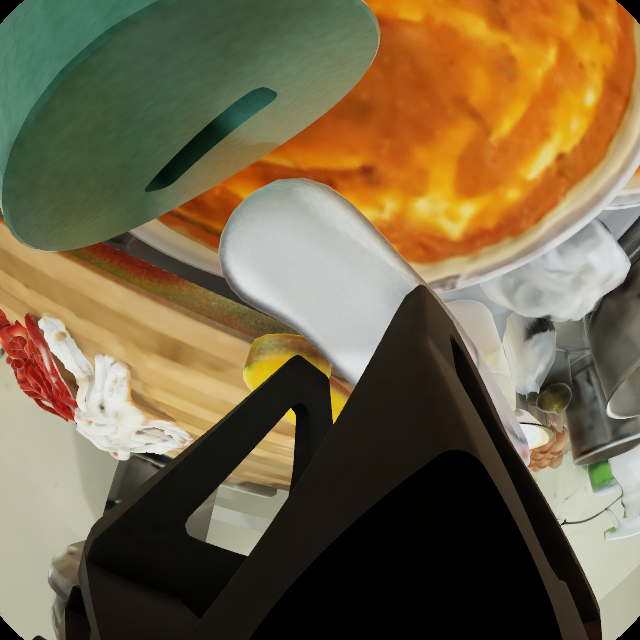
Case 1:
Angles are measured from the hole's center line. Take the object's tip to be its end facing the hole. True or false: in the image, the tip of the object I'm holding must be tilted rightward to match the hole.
True
